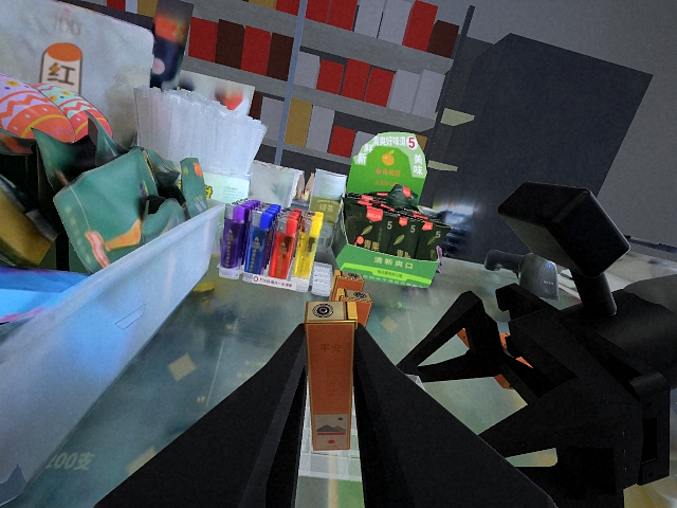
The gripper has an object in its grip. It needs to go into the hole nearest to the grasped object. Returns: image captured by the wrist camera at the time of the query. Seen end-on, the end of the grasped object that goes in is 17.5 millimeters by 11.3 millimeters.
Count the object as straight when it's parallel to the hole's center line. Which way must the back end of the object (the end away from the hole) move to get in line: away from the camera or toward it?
Away from the camera

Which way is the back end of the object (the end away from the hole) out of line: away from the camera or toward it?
Toward it

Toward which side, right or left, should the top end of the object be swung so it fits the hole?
right

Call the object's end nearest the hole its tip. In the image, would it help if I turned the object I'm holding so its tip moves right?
No

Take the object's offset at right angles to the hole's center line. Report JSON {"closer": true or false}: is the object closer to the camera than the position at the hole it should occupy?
{"closer": true}
